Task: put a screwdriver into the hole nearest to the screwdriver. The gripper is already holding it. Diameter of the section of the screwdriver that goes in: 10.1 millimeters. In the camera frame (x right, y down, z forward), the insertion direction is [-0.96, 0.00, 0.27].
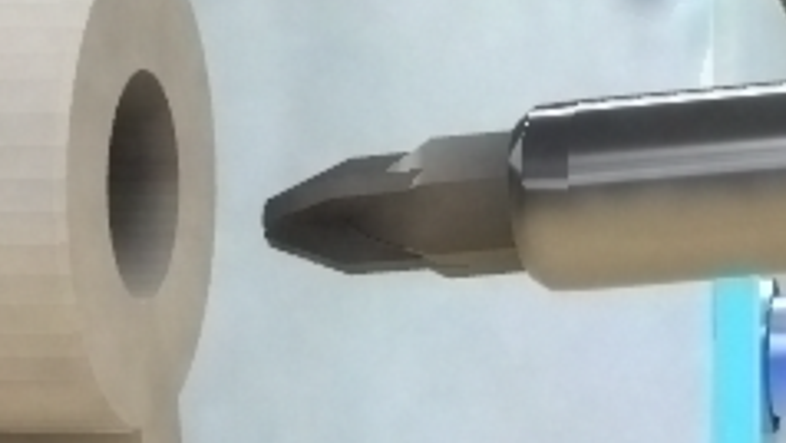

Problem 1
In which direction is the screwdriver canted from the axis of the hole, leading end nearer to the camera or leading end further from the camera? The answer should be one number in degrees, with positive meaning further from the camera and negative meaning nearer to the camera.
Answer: -1
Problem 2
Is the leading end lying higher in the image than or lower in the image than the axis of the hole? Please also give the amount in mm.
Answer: lower, 2.0 mm
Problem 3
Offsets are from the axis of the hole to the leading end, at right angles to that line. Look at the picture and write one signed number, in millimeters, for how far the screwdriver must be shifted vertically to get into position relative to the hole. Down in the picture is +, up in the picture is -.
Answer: -2.0 mm
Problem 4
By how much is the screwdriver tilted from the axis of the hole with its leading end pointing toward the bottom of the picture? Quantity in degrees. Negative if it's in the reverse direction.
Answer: 5
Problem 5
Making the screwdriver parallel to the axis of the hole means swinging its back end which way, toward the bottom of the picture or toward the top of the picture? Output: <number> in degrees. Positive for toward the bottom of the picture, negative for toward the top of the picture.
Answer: 5
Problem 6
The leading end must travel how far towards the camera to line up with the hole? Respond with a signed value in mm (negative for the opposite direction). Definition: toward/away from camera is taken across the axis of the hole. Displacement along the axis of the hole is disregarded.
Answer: 0.0
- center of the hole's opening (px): (143, 185)
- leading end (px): (268, 223)
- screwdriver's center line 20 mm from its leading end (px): (633, 192)
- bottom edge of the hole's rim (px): (143, 302)
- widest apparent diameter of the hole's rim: 233 px
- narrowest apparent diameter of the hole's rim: 72 px
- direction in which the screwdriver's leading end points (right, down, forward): [-0.96, 0.09, 0.25]
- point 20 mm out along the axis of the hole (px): (505, 186)
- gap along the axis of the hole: 7.0 mm
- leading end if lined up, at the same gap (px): (268, 185)
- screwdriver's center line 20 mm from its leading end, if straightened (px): (633, 224)
